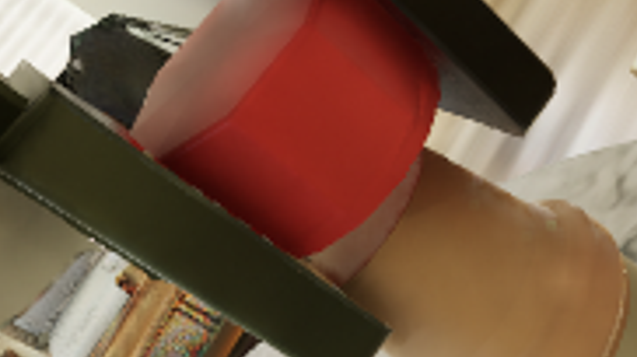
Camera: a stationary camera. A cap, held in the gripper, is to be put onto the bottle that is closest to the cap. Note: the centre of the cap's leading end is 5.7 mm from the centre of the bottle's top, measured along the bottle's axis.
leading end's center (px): (343, 151)
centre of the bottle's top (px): (363, 214)
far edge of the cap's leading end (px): (300, 122)
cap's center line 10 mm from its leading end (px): (266, 86)
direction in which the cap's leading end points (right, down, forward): [0.61, 0.62, 0.49]
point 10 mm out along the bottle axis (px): (279, 157)
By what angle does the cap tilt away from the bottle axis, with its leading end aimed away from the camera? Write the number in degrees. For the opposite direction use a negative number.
+11
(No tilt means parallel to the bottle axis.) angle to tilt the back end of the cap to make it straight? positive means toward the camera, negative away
-11°
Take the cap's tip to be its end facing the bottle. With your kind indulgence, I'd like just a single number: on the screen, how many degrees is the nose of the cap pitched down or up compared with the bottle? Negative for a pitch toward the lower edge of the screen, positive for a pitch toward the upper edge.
-4°
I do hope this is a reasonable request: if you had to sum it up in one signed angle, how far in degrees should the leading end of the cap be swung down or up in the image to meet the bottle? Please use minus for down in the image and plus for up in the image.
+4°
